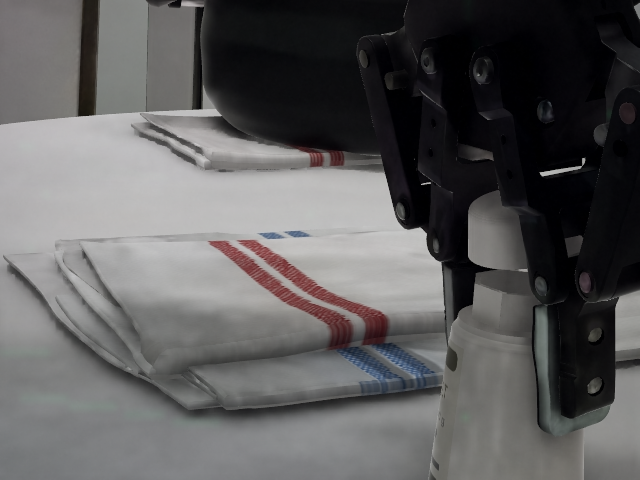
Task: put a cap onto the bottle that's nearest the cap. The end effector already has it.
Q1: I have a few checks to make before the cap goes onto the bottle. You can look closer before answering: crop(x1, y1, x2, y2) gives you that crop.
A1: crop(440, 150, 640, 350)
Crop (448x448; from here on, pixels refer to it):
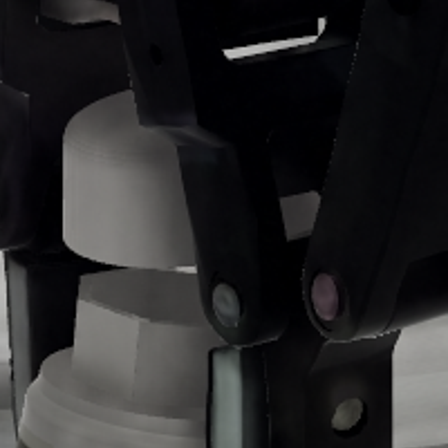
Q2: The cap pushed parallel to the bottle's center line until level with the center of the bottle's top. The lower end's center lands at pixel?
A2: [191, 293]
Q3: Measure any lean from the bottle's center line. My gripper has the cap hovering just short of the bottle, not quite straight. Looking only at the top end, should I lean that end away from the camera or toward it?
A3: Away from the camera.
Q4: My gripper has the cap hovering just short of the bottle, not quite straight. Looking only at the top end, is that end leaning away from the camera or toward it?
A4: Toward the camera.
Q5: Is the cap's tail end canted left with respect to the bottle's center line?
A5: Yes
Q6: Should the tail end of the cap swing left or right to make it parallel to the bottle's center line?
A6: Right
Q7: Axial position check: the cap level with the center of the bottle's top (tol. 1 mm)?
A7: No
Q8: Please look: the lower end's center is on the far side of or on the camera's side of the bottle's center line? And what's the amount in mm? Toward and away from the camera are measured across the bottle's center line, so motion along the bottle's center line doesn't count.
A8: Far side, 1.5 mm
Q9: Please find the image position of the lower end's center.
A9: [199, 216]
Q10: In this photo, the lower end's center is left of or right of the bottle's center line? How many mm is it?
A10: Right, 0.9 mm
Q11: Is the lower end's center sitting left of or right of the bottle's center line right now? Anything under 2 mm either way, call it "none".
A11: none
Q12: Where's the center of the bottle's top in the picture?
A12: [184, 296]
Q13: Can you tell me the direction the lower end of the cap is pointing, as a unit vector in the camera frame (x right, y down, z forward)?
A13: [0.16, 0.93, 0.33]
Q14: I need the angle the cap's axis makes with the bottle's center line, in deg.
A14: 14 deg
